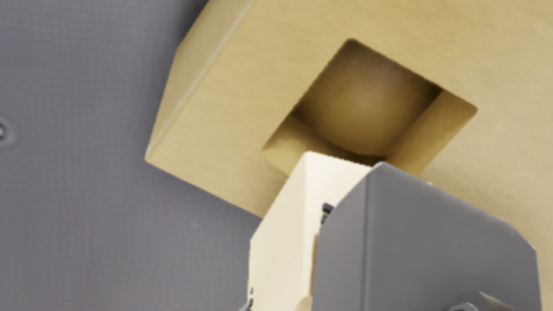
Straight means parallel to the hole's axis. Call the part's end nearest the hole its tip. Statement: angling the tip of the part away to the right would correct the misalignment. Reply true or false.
true

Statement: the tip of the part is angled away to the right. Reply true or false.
false

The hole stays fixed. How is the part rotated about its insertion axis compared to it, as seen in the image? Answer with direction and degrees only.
counterclockwise 9 degrees

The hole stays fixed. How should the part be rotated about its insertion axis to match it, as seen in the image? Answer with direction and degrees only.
clockwise 9 degrees

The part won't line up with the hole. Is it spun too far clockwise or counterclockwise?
It's spun 9° too far counterclockwise.

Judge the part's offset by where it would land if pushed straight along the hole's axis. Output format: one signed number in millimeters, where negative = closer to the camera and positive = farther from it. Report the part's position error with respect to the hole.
4.6

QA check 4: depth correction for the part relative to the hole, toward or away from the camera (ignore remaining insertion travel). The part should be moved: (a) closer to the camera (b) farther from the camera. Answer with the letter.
a

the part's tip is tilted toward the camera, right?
yes

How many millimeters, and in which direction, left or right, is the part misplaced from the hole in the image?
1.8 mm, left

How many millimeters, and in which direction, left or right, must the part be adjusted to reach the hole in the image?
1.8 mm, right

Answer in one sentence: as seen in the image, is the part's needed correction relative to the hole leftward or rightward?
Its needed correction is rightward.
